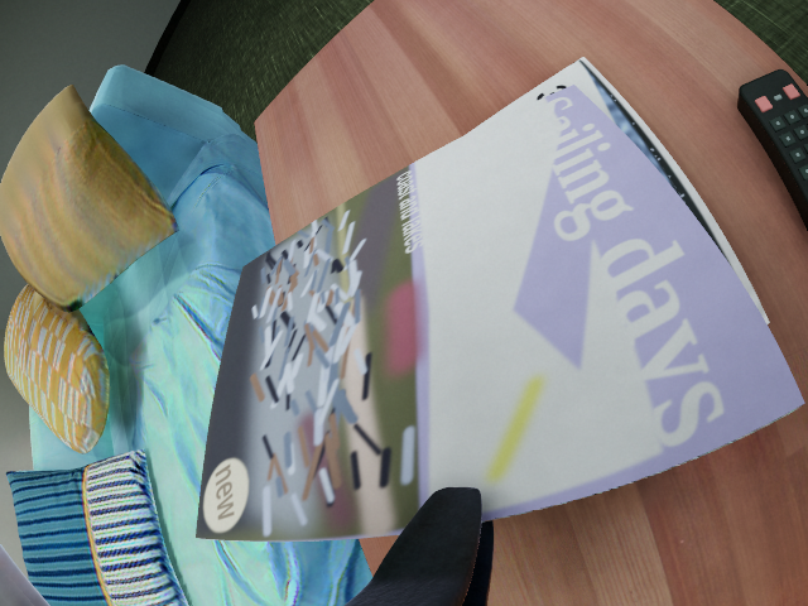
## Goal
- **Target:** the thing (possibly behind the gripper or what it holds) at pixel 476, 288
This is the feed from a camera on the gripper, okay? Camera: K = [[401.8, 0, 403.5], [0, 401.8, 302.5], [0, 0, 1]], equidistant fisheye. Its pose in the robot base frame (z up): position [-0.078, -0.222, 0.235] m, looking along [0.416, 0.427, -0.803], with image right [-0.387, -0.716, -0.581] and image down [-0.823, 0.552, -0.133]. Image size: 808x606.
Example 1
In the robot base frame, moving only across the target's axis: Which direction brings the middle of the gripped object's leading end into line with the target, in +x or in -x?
+x

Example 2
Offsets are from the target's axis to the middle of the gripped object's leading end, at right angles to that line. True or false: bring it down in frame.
False

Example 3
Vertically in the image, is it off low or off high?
Low

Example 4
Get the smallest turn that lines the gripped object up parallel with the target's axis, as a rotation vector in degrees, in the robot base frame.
[-12, -20, 0]

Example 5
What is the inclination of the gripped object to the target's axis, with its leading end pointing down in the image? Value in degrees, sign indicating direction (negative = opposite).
22

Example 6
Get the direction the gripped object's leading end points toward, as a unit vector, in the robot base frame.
[-0.33, 0.21, -0.92]

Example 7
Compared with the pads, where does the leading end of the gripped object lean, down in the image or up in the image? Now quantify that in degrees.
Can't tell exactly from this view: probably between 43 deg down and 70 deg down. A closer look or another angle would help.

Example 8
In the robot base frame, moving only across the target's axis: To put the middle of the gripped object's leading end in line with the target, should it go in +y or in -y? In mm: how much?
13.0 mm -y

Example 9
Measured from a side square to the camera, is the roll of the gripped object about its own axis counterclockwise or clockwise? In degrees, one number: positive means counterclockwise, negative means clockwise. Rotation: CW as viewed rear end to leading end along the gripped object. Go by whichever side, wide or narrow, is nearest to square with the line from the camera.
-32

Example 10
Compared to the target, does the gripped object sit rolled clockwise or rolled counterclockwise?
clockwise

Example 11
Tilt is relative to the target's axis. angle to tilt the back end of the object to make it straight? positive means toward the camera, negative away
+7°

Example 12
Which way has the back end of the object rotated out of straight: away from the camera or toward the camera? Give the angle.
Away from the camera, 7°

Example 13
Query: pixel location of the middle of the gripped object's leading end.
[398, 306]

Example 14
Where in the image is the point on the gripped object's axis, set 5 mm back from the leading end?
[392, 300]

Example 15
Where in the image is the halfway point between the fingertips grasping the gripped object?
[465, 495]

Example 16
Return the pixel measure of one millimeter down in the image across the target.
1.6

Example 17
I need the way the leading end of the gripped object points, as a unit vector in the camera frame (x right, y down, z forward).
[0.52, 0.51, 0.69]

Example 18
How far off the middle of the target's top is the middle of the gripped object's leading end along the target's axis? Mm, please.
76.3 mm

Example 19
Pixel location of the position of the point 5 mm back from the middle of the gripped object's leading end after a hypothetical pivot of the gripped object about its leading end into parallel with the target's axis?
[391, 304]

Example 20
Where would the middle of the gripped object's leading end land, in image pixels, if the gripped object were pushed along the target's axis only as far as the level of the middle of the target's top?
[471, 321]

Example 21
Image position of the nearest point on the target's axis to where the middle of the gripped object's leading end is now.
[404, 261]
